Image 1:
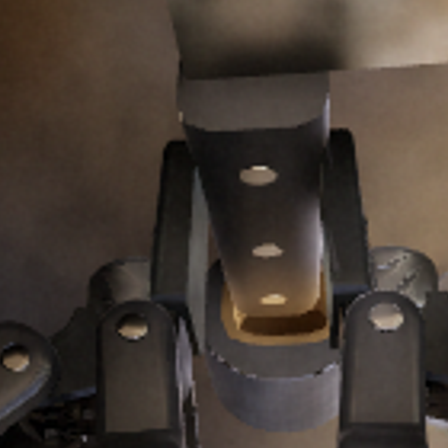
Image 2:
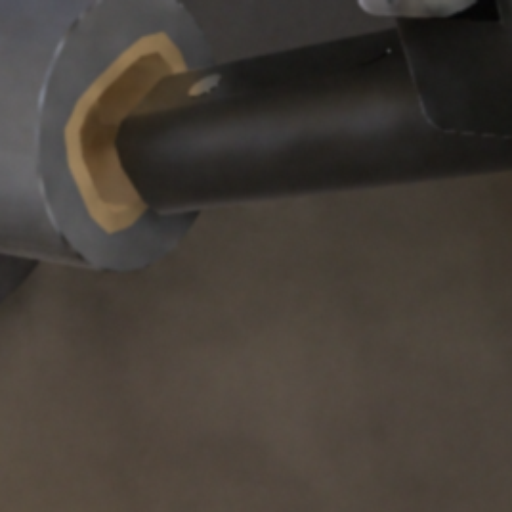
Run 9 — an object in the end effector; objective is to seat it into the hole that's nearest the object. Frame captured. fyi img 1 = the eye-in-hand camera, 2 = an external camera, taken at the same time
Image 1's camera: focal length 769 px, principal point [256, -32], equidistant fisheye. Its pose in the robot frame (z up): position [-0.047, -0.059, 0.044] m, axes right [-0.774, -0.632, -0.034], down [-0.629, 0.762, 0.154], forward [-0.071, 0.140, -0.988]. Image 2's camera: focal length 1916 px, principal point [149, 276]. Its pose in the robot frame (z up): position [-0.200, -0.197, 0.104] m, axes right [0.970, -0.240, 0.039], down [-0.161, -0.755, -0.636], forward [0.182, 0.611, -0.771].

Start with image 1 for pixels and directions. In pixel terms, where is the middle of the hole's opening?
[282, 302]

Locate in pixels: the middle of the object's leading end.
[274, 284]

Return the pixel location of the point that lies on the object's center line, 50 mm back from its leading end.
[266, 224]

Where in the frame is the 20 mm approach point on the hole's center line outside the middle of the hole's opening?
[280, 267]

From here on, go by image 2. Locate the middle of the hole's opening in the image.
[135, 131]

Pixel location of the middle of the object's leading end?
[167, 143]

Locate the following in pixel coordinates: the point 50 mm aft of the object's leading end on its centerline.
[366, 108]

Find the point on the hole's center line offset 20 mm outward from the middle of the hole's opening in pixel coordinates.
[219, 140]

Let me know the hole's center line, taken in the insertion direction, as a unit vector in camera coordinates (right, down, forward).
[-0.76, -0.13, 0.64]

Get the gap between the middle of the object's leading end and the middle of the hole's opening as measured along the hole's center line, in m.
0.0046 m

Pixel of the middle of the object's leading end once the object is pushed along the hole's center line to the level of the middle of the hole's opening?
[148, 141]

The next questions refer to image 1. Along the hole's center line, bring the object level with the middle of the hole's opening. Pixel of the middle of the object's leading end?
[275, 292]

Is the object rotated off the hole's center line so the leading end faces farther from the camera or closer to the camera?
farther

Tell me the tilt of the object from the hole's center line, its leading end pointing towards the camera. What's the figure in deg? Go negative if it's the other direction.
-14.1

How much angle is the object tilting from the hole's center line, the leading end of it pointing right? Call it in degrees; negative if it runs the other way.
1.1

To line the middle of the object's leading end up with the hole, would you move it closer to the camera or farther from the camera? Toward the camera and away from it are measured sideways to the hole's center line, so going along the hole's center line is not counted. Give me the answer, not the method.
closer

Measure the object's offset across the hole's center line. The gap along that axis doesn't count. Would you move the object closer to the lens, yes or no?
Yes

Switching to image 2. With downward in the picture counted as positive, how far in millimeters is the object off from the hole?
+1.6 mm

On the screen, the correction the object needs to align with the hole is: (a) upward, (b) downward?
(a) upward

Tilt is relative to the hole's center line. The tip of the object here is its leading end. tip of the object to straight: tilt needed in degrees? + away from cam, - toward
-8.9°

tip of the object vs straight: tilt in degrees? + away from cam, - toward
+8.9°
